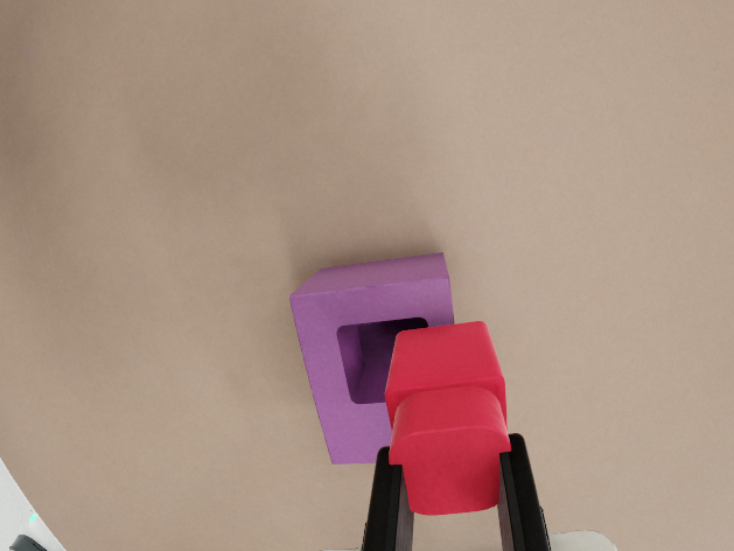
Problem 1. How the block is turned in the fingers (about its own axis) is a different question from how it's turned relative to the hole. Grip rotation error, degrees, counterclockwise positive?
+1.6°
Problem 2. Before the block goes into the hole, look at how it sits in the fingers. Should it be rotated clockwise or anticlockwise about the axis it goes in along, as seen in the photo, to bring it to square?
It should be rotated clockwise.
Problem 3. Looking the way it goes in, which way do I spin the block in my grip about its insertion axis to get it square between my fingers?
Clockwise
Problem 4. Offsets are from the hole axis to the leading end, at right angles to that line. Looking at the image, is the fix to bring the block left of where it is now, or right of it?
The fix is to bring it left.
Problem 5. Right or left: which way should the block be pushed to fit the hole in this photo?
It should be pushed to the left.
